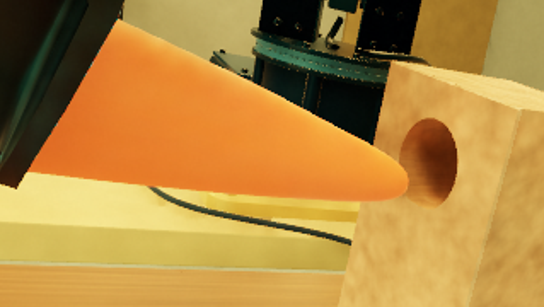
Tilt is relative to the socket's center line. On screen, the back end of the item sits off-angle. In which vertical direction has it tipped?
Up
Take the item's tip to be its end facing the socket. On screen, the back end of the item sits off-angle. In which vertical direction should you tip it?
Down
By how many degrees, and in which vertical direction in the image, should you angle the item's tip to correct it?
11.5° up
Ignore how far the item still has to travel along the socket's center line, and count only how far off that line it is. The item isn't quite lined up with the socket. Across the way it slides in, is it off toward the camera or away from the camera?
toward
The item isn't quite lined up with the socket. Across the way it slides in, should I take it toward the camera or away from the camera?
away
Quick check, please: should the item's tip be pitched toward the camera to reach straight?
No
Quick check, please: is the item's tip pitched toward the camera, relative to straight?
Yes
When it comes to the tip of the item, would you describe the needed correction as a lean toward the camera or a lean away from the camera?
Away
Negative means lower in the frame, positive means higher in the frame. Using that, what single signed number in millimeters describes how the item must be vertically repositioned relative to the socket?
+4 mm
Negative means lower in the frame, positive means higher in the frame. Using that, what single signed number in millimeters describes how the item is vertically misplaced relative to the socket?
-4 mm
